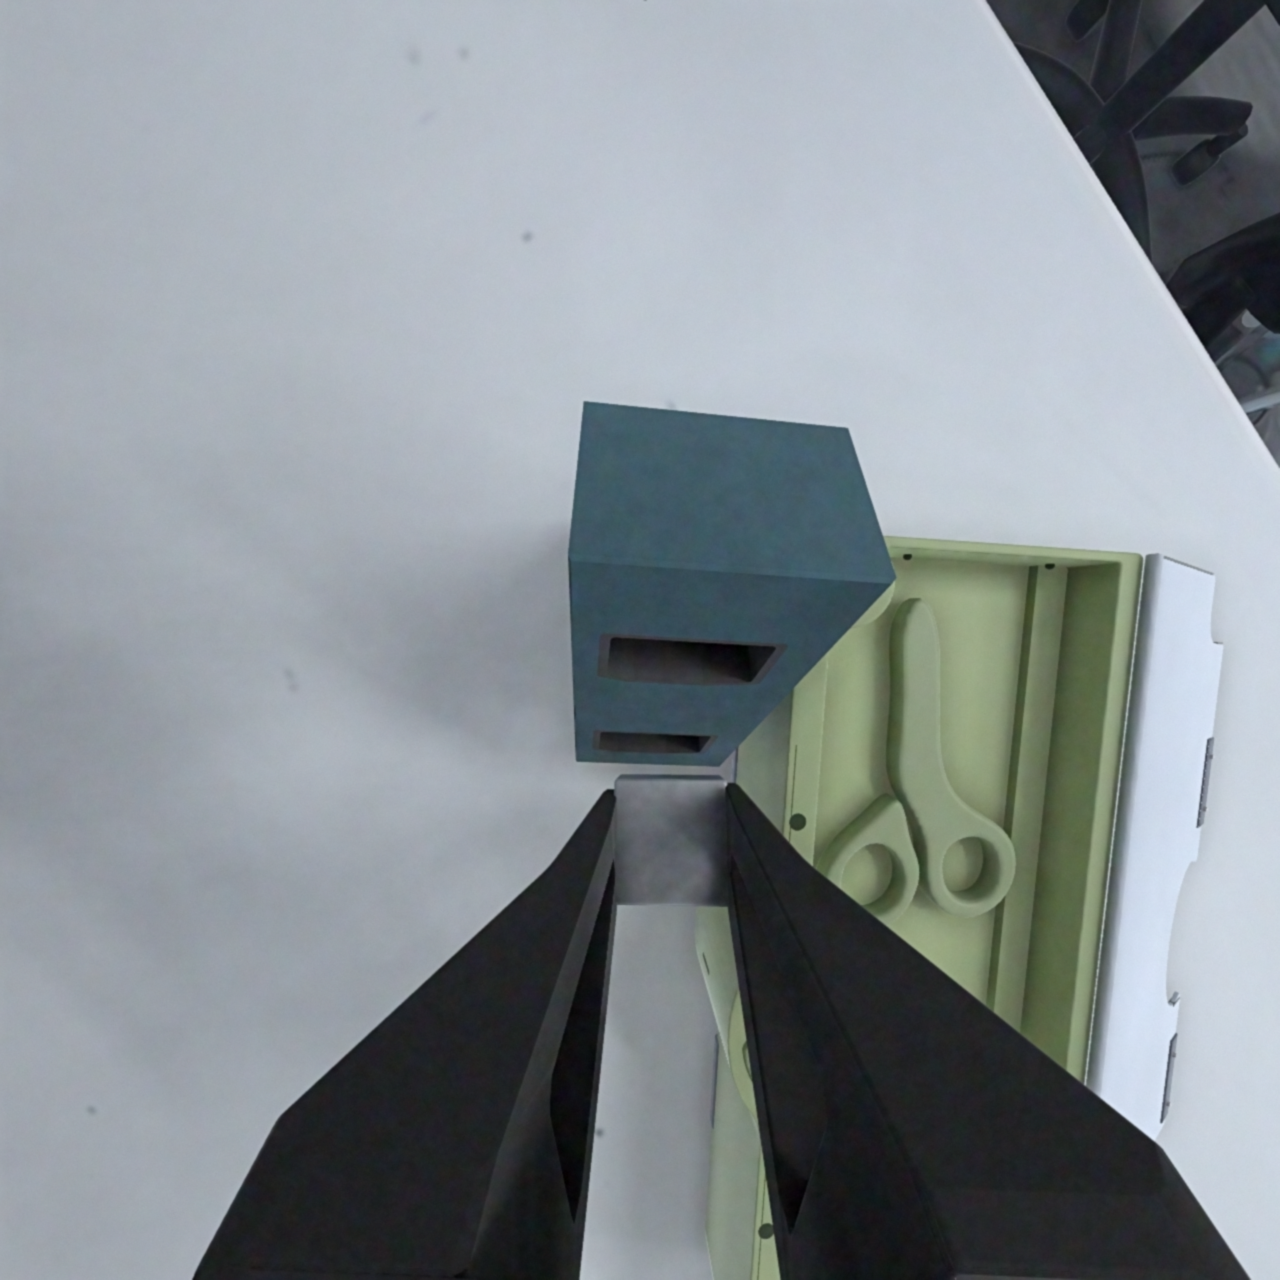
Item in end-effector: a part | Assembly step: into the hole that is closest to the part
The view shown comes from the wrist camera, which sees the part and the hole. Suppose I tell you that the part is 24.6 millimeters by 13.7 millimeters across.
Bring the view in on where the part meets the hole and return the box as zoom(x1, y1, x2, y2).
zoom(480, 710, 750, 980)
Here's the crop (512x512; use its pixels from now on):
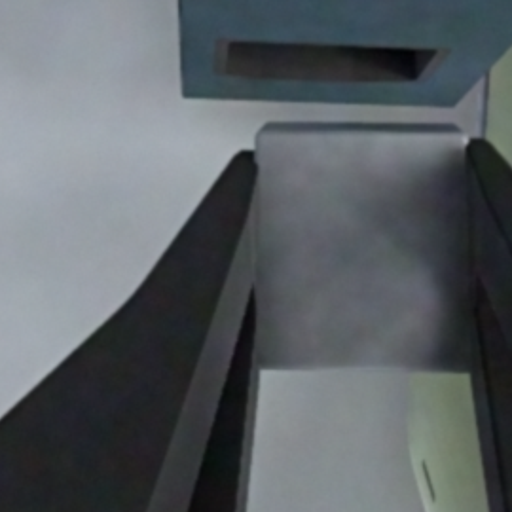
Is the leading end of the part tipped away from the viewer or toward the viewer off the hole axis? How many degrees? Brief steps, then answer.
If it were straight, the part would be seen about 76° from end-on
It's seen about 95° from end-on
Its tail end leans 95 - 76 = 19° away from the viewer, so its leading end points toward the viewer
Final answer: 19° toward
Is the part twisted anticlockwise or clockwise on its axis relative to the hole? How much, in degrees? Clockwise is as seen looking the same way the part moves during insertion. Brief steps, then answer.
Across its leading end, its midline runs from [259, 125] to [462, 126]
Matched to the hole, that would run from [259, 127] to [459, 125]
So it's rolled about 9° anticlockwise
Final answer: 9° anticlockwise
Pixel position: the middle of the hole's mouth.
[327, 63]
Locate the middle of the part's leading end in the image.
[360, 126]
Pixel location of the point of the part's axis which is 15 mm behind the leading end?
[361, 257]
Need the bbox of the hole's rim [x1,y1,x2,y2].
[224, 41, 439, 83]
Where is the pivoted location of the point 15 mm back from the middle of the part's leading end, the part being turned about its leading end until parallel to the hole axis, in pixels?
[363, 260]
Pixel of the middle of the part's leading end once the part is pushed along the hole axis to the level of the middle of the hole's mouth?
[358, 62]
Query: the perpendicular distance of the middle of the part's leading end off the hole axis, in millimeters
4.0
